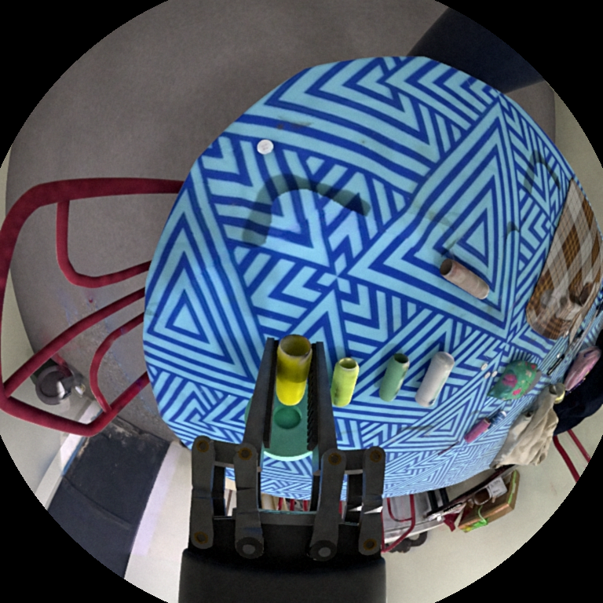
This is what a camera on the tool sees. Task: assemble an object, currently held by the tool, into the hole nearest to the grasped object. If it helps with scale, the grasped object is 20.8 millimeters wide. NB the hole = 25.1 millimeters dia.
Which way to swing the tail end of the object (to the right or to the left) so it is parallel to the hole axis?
left

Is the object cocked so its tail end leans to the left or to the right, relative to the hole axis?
right

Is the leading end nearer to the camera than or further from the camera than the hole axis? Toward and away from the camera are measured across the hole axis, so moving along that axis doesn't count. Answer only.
further

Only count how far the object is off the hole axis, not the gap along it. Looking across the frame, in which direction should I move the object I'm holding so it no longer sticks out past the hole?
To the left.

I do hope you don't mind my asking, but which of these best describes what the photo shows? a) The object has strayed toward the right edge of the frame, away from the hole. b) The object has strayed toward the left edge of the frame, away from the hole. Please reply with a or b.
a

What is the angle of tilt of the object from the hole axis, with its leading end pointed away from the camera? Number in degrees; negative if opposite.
-5

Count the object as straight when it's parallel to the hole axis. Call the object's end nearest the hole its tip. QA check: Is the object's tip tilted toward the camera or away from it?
The tip is tilted 5° toward the camera.

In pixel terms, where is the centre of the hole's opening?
x=287, y=415

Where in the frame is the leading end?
x=289, y=395

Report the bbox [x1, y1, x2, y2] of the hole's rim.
[272, 403, 301, 429]

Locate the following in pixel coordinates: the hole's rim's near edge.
x=287, y=429

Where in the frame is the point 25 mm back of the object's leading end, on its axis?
x=291, y=376

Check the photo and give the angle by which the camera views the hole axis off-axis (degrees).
20

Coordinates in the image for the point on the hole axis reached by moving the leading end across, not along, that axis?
x=286, y=401

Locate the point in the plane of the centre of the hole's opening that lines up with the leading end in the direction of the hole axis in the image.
x=289, y=410

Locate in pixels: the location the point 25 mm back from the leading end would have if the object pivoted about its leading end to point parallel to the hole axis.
x=289, y=379
